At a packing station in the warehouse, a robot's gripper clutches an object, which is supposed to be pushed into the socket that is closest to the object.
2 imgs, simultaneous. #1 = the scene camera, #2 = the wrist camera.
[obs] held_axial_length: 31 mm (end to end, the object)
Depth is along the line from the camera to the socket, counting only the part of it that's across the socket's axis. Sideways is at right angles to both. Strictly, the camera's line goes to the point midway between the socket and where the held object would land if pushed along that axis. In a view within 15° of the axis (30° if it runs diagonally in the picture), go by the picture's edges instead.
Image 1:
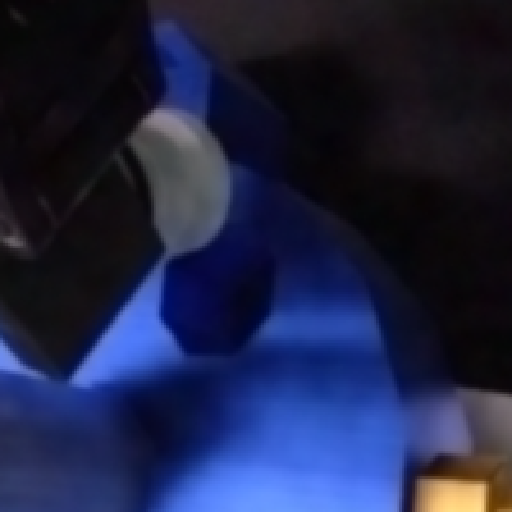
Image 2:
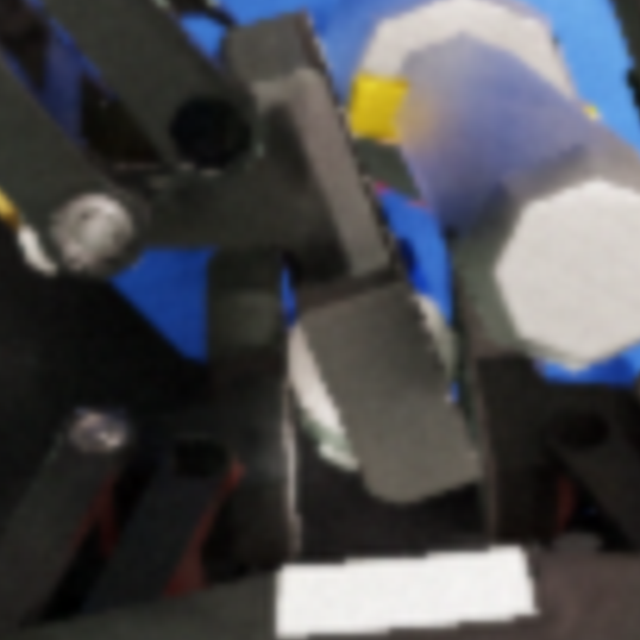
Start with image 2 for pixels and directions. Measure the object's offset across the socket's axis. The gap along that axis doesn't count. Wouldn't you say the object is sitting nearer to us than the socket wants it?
No
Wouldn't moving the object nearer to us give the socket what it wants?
Yes
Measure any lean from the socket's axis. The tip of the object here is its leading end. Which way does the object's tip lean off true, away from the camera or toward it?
Away
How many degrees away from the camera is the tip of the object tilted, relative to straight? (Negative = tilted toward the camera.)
26.6°
